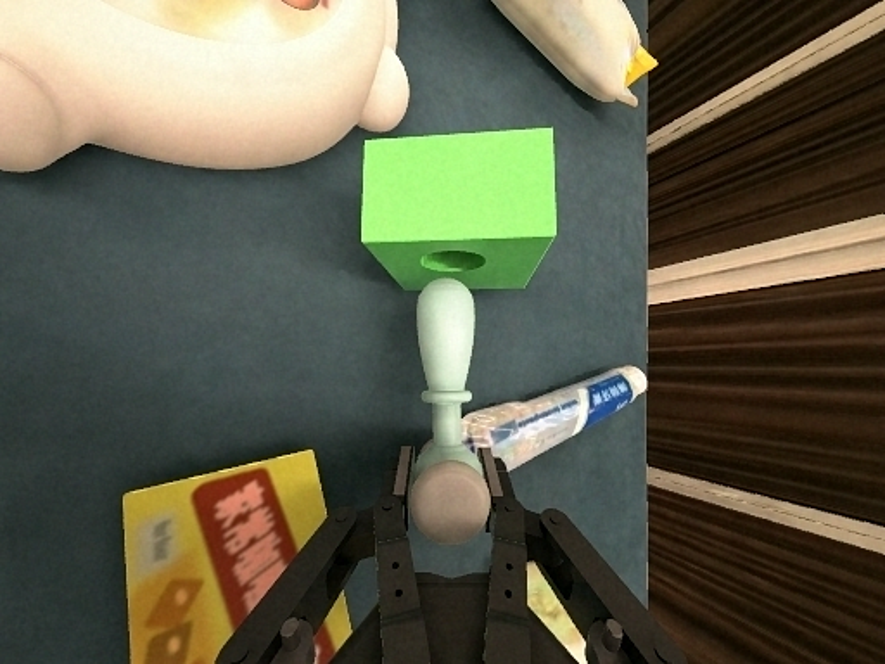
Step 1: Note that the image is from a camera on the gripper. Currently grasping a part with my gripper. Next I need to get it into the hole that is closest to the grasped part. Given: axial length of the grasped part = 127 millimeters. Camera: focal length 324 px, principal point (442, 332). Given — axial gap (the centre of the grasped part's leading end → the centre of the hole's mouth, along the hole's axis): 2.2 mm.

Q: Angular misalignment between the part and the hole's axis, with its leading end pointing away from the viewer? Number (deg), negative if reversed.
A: +1

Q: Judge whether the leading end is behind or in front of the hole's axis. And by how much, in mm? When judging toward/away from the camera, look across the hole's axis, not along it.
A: Can't tell exactly from this view: somewhere between 14.0 mm behind and 26.0 mm behind. I'd look again from closer, or from another side.

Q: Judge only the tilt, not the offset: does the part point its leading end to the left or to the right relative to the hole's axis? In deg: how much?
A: Left, 1°

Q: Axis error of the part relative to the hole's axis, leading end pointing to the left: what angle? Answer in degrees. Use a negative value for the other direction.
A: +1
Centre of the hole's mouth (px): (452, 262)
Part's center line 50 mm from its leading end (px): (445, 366)
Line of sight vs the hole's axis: 71°
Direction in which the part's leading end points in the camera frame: [-0.01, -0.99, 0.14]
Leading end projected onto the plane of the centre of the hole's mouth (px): (445, 274)
